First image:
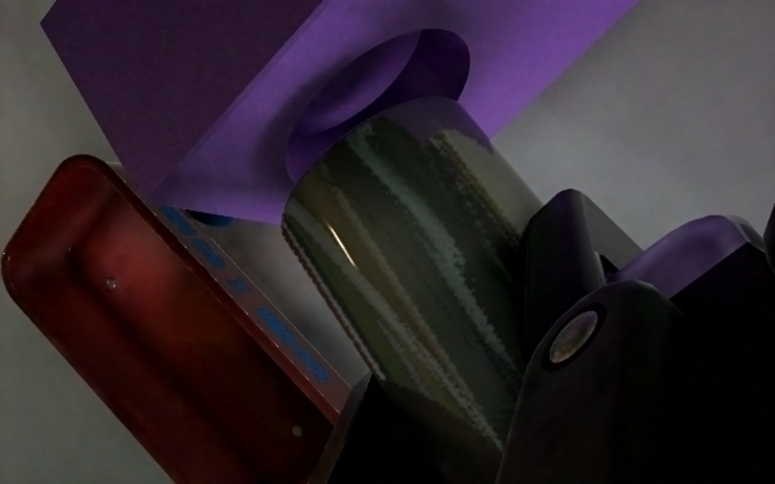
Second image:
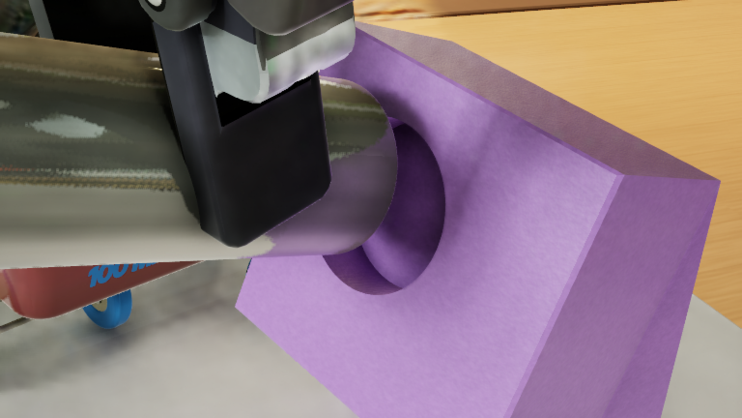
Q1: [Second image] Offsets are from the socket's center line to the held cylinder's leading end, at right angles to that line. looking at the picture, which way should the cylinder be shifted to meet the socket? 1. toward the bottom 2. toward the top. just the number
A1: 1
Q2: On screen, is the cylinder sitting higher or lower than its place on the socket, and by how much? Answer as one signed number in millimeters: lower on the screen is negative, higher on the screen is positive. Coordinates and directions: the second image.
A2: +7.0 mm
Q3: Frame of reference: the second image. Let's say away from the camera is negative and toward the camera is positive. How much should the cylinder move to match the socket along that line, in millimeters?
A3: +2.2 mm
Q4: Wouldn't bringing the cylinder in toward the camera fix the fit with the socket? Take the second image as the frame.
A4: Yes
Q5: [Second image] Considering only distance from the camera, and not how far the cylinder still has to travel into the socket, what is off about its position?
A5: It is too far from the camera
